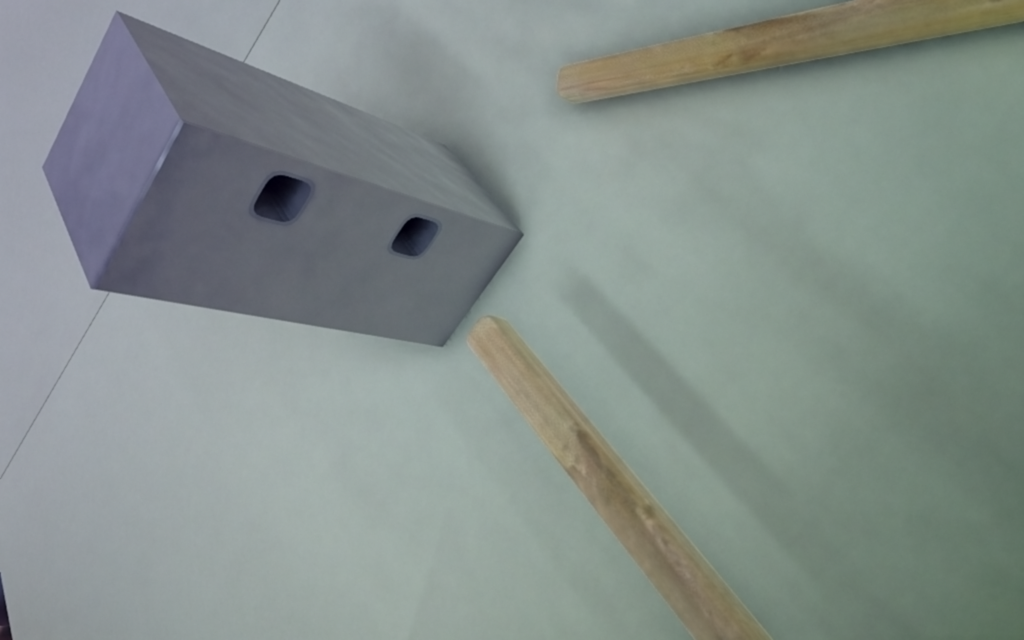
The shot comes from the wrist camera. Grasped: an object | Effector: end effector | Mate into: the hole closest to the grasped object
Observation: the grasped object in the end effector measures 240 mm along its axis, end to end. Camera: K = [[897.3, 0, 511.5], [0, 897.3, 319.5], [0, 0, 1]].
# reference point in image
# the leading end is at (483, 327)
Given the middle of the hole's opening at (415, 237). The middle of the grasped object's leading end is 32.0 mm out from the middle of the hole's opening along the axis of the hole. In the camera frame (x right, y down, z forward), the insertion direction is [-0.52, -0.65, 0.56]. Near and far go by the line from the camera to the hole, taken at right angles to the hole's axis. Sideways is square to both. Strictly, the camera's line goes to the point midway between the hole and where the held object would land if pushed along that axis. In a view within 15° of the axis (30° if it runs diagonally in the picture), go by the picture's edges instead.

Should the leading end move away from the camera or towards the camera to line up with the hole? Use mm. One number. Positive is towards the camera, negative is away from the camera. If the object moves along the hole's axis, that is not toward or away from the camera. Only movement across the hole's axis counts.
-4.8
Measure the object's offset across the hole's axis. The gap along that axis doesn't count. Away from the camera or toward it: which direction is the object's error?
Toward the camera.
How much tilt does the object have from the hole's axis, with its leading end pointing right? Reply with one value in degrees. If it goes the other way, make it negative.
-1
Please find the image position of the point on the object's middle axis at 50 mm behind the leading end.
(652, 538)
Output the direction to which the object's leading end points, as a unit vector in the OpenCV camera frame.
[-0.53, -0.64, 0.56]
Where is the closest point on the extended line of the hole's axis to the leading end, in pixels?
(492, 338)
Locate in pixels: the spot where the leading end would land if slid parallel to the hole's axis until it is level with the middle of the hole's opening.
(405, 224)
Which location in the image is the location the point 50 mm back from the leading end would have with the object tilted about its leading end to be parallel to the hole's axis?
(647, 541)
